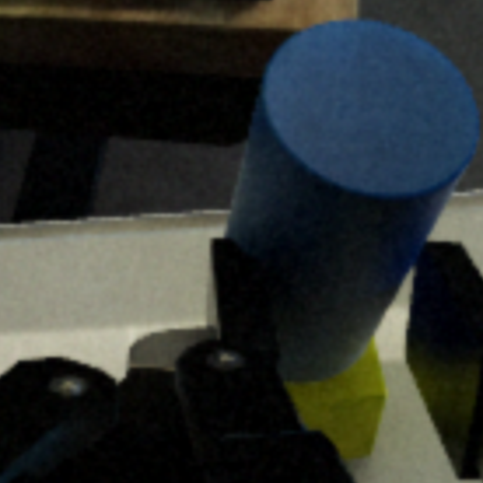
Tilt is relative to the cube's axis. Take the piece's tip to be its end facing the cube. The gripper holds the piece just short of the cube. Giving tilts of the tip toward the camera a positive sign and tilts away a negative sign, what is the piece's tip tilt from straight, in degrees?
-4.1°
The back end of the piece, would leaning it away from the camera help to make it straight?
Yes
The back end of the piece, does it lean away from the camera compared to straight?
No
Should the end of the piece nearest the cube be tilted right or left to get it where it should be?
right
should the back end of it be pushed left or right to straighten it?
left
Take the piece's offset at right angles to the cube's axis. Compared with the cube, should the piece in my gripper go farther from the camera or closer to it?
It should go closer to the camera.
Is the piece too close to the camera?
No.
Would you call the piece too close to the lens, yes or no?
No
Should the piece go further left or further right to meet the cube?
right
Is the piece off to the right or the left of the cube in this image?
The left
